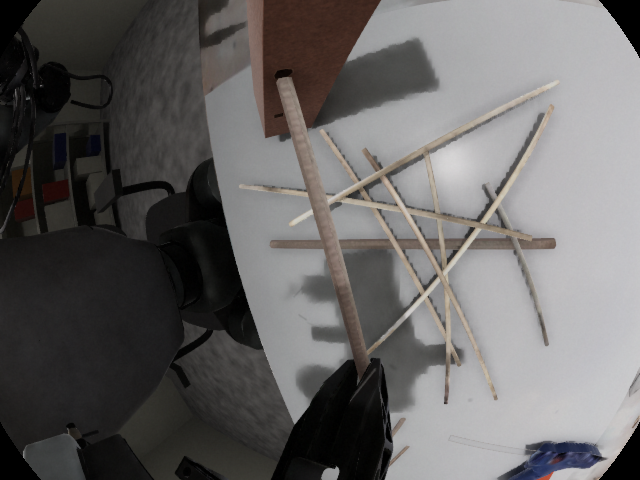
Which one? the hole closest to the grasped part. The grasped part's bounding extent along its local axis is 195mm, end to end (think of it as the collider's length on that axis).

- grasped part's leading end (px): (284, 81)
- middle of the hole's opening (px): (283, 74)
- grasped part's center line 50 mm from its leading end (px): (317, 197)
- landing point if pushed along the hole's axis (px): (283, 77)

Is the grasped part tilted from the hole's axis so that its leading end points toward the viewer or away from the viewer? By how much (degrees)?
0 deg

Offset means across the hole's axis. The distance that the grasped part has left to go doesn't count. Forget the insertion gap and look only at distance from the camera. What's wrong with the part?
Too far from the camera.

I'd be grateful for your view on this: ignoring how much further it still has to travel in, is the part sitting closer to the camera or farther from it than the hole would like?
farther

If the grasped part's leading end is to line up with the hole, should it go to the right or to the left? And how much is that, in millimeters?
right, 0.6 mm
